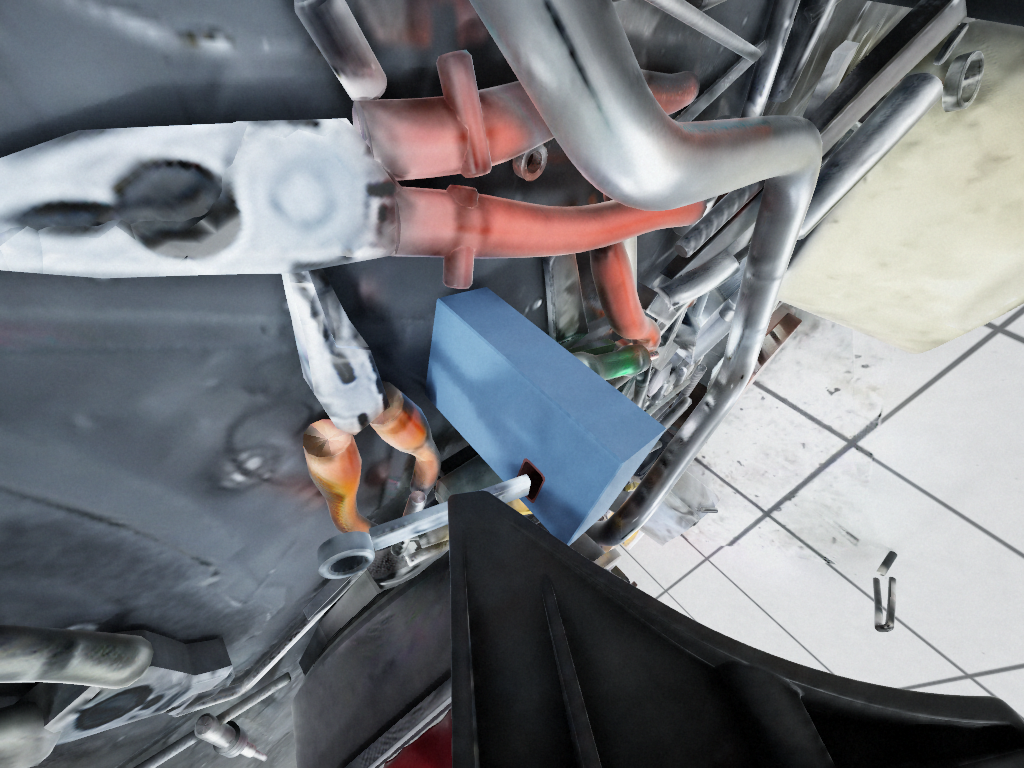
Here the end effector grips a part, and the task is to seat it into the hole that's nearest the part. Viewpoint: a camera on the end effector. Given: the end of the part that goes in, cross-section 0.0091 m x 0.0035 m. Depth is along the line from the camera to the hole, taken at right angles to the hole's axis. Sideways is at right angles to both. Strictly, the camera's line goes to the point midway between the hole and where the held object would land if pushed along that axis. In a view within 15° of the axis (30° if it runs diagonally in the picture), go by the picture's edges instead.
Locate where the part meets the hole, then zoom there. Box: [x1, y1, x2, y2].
[470, 410, 580, 520]
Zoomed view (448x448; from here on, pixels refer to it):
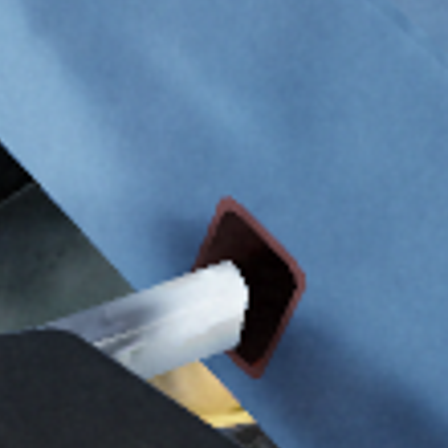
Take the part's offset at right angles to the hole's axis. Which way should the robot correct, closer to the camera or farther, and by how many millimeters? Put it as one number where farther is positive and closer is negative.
+7.9 mm
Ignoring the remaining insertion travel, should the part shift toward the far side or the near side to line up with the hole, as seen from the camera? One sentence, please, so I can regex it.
It should shift toward the far side.
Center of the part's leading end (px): (233, 303)
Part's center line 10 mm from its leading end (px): (121, 343)
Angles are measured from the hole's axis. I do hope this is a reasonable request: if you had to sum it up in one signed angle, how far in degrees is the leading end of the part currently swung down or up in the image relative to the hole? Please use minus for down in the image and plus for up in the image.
-13.4°
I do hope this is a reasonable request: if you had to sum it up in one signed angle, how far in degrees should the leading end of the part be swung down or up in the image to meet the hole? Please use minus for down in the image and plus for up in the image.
+13.4°
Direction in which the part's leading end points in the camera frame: [0.91, -0.24, 0.33]
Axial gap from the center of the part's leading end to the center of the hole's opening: 6.7 mm
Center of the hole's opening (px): (241, 289)
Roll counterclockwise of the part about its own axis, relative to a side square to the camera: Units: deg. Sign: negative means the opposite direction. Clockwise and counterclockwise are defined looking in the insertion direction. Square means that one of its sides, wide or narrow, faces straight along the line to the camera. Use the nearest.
27.6
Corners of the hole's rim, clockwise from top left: (227, 201), (301, 277), (255, 373), (186, 300)
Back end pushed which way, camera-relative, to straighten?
Toward the camera.
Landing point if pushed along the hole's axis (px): (288, 266)
